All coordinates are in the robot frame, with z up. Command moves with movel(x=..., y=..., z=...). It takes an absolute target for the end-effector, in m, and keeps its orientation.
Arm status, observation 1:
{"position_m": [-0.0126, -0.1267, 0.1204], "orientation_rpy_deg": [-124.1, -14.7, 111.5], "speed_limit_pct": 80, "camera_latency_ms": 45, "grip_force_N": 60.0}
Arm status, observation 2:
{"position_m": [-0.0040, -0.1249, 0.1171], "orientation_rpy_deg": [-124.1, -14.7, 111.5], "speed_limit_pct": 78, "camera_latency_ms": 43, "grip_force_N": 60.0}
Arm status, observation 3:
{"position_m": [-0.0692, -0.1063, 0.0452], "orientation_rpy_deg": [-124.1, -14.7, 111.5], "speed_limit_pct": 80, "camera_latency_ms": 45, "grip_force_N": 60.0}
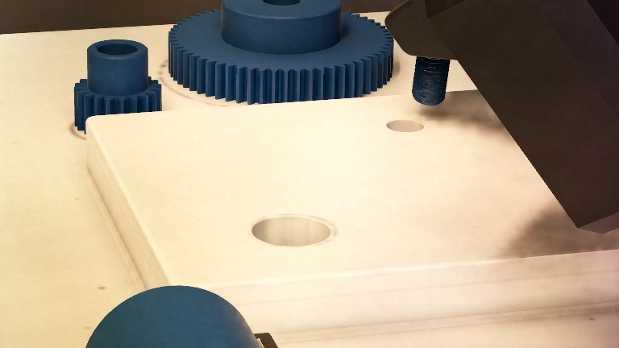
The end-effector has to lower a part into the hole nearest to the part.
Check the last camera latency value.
45 ms
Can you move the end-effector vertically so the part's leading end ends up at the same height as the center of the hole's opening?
movel(x=-0.0692, y=-0.1063, z=0.0394)
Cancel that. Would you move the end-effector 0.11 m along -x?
movel(x=-0.1792, y=-0.1063, z=0.0452)
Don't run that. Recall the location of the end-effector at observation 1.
[-0.0126, -0.1267, 0.1204]
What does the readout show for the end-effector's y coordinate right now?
-0.1063
